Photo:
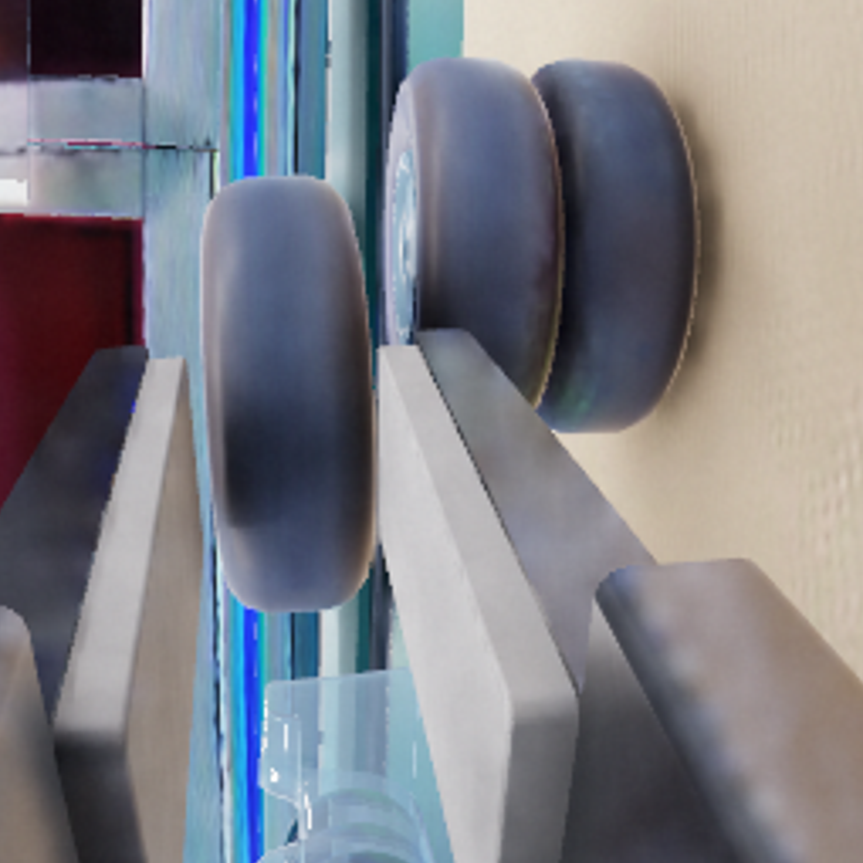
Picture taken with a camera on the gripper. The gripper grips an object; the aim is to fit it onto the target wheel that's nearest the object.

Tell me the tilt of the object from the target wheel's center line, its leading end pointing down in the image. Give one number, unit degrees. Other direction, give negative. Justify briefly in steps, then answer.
Leading end at (357, 390)
10 mm back along its center line: (258, 396)
If it were straight, that would be at (258, 390)
The difference has a component of 5.2 px down in the image
At about 9.89 px/mm, that's 5.2 / 9.89 = 0.5 mm
Its rear end leans asin(0.5 / 10) = 3° that way, so its leading end points up in the image
Answer: -3

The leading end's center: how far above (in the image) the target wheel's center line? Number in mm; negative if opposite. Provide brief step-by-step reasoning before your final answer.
Leading end at (357, 390), target wheel at (398, 246)
Gap along the axis ≈ 5.5 mm
Pushed straight on, it lands at (411, 391)
Its miss has a component of 143.9 px down in the image
Scale that way ≈ 9.33 px/mm
Offset = 143.9 / 9.33 = 15.4 mm
Answer: -15.4

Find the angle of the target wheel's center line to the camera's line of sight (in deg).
84

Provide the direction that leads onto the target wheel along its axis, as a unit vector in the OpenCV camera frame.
[1.00, 0.00, 0.02]

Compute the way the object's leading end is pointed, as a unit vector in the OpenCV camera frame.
[1.00, -0.06, 0.03]

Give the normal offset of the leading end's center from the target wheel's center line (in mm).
20.0
